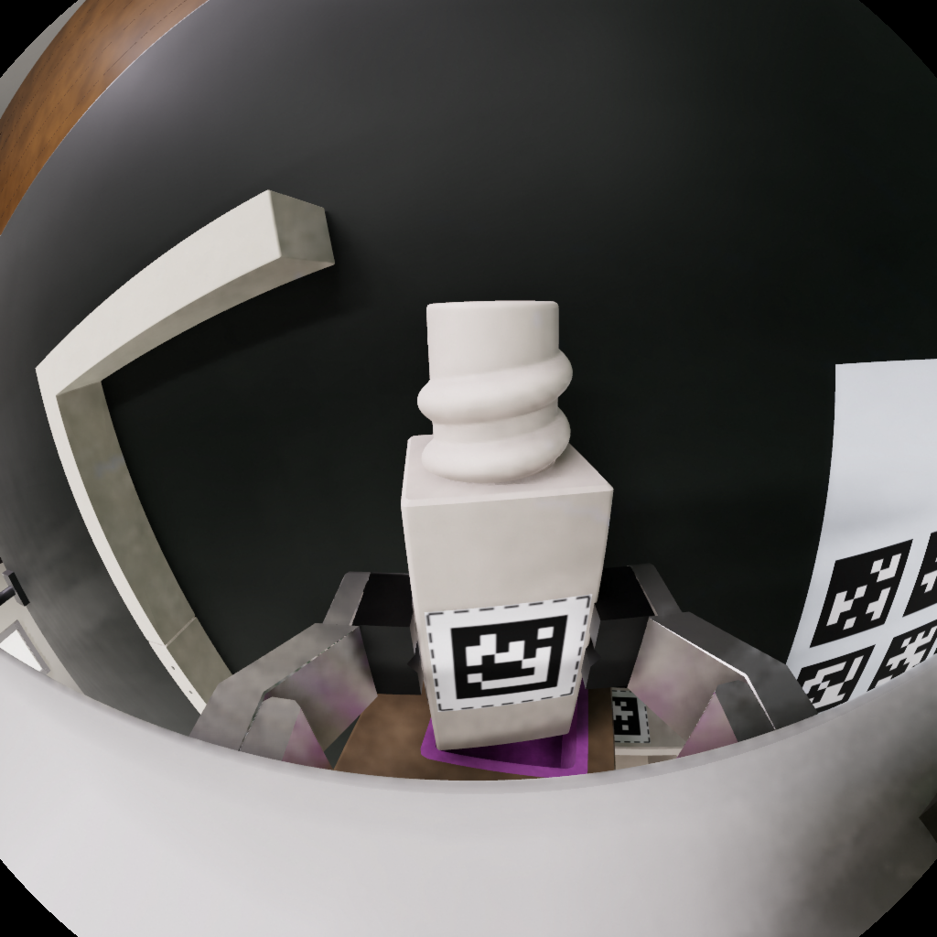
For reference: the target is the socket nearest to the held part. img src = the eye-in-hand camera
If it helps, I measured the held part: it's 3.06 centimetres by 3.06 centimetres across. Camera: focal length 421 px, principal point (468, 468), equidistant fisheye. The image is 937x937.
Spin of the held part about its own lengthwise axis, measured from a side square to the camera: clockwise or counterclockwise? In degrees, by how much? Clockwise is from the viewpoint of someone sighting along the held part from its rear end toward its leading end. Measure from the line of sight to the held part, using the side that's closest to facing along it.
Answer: counterclockwise, 9 degrees
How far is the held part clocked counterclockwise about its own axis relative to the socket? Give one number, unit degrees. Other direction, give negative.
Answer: +17
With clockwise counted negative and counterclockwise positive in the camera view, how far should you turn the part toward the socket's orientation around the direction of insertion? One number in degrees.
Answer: -17°
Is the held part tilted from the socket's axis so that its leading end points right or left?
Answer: right
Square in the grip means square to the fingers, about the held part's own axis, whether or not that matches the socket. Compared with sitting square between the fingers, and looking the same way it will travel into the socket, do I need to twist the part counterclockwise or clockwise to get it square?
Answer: clockwise
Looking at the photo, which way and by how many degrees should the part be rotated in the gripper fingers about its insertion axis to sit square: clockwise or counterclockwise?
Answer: clockwise, 7°
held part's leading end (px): (495, 695)
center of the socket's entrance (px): (513, 707)
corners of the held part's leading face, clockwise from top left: (432, 658), (540, 646), (569, 734), (437, 752)
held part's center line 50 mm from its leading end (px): (495, 521)
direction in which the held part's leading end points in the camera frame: [0.03, 0.93, 0.37]
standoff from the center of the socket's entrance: 4.3 mm
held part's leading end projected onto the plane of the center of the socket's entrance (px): (493, 705)
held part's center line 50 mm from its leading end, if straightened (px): (515, 522)
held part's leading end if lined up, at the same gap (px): (514, 698)
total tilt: 4 degrees
